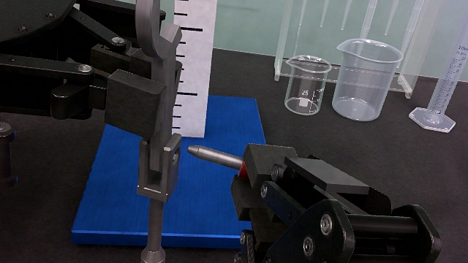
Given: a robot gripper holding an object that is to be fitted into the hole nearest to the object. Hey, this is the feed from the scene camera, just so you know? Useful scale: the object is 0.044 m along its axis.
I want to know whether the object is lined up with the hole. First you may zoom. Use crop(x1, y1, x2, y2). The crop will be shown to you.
crop(160, 100, 270, 210)
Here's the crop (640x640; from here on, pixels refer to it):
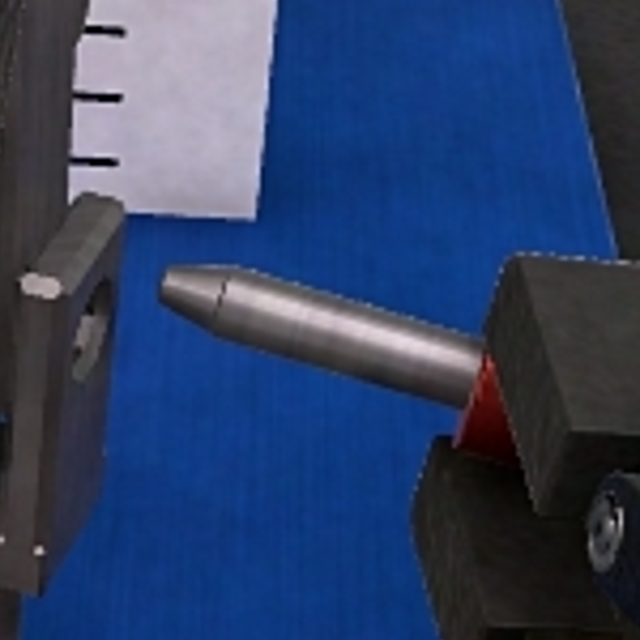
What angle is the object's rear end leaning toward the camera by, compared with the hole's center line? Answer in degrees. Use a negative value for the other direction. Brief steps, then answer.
If it were straight, the object would be seen about 77° from end-on
It's seen about 87° from end-on
Its rear end leans 87 - 77 = 10° away from the camera, so its leading end points toward the camera
Final answer: -10
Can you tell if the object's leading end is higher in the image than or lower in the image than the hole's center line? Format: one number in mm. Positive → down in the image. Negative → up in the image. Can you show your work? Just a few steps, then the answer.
Leading end at [160, 282], hole at [91, 327]
Gap along the axis ≈ 3.3 mm
Pushed straight in, it lands at [113, 269]
Its miss has a component of 62.2 px up in the image
Scale that way ≈ 15.19 px/mm
Offset = 62.2 / 15.19 = 4.1 mm
Final answer: -4.1
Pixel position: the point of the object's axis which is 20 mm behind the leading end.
[450, 368]
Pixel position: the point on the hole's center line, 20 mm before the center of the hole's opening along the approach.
[381, 409]
